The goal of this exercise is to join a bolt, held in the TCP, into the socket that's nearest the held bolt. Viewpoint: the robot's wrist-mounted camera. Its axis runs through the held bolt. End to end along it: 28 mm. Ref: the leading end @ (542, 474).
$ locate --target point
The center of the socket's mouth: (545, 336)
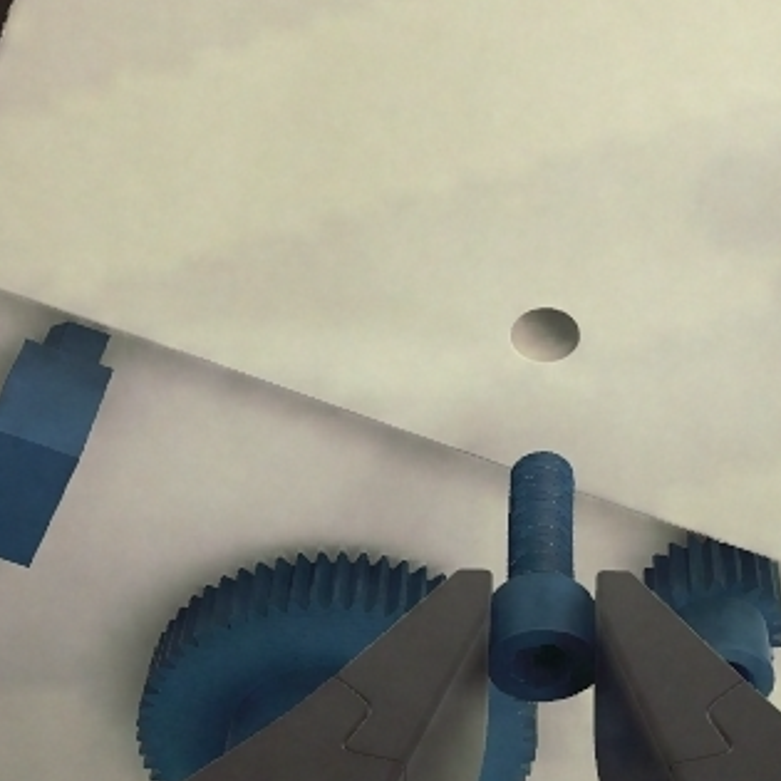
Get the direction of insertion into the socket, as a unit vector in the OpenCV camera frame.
[-0.05, -0.49, 0.87]

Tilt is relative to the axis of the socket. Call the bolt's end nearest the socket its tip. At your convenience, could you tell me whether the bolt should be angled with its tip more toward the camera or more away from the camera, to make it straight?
Away

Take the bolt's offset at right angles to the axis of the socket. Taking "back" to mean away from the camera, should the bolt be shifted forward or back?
forward

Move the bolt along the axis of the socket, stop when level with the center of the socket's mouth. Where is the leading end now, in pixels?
(543, 369)

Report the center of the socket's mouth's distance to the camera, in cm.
21.9 cm

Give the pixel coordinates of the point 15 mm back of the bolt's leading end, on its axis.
(542, 572)

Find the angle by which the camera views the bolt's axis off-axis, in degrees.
47
